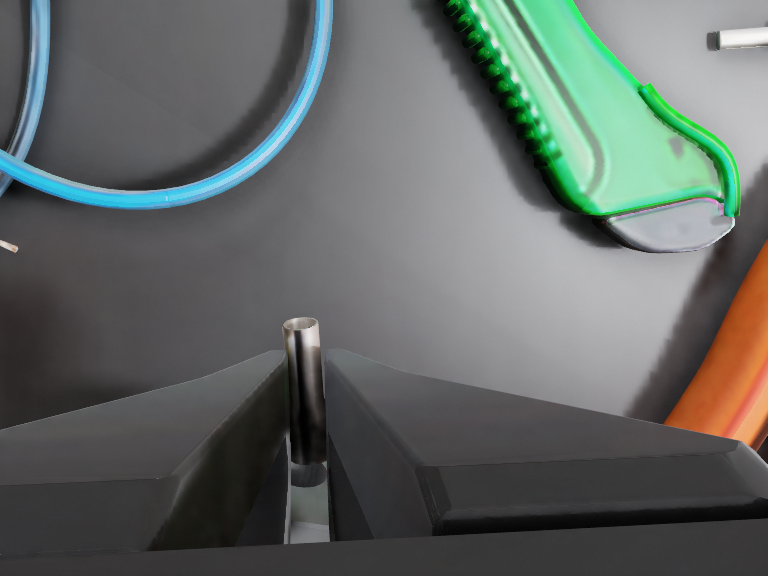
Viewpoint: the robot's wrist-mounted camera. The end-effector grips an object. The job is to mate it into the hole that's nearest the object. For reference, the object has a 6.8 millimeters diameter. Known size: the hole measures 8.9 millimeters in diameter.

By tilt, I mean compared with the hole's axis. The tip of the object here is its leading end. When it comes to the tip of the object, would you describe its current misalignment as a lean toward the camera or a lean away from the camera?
Toward
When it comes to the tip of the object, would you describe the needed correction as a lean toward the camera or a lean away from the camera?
Away
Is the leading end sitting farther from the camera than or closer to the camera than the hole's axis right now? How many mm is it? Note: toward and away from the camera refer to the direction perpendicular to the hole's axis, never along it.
Closer, 6 mm
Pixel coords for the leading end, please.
(310, 453)
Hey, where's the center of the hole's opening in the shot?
(300, 470)
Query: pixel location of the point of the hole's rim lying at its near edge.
(296, 486)
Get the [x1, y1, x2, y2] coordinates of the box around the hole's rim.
[272, 453, 327, 487]
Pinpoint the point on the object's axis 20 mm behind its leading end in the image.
(300, 327)
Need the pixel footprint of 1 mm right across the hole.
6.3
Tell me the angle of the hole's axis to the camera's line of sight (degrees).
56°
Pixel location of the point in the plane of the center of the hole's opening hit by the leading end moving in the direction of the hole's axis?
(301, 495)
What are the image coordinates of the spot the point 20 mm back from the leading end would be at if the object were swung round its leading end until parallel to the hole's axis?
(337, 333)
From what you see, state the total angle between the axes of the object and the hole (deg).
15°
